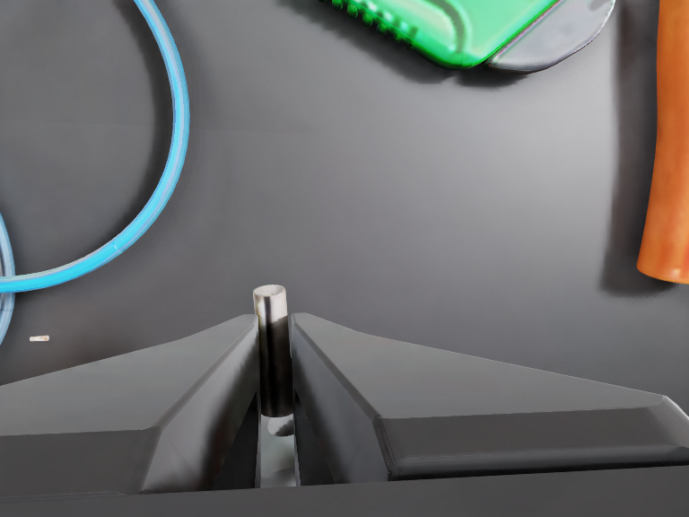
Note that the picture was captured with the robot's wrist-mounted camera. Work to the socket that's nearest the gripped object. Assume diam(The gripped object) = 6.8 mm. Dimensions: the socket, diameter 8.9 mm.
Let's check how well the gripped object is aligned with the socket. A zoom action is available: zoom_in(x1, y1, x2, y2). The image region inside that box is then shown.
zoom_in(50, 167, 400, 517)
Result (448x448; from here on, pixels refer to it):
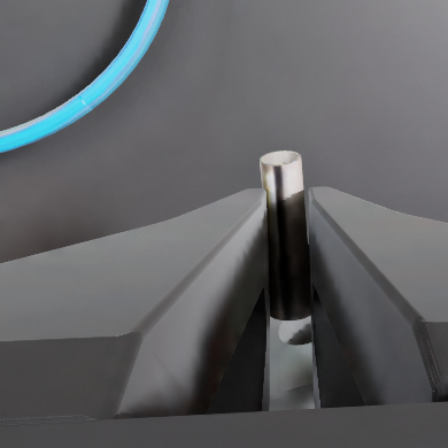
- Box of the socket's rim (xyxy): [278, 302, 339, 345]
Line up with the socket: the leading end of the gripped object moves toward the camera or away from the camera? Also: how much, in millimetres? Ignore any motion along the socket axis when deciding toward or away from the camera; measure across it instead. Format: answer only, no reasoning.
6.3 mm away
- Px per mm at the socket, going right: 7.2
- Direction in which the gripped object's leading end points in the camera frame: [0.04, 0.95, 0.32]
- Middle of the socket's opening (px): [308, 323]
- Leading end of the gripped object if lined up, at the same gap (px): [290, 279]
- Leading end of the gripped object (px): [292, 306]
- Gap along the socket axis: 7.7 mm
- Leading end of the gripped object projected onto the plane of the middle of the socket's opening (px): [311, 351]
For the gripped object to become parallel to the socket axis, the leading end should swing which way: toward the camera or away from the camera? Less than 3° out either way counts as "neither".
neither
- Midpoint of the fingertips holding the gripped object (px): [288, 236]
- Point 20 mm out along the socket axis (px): [259, 204]
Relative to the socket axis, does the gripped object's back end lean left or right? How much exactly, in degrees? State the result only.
16° right
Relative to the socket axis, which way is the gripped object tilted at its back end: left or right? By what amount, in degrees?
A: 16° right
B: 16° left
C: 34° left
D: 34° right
A
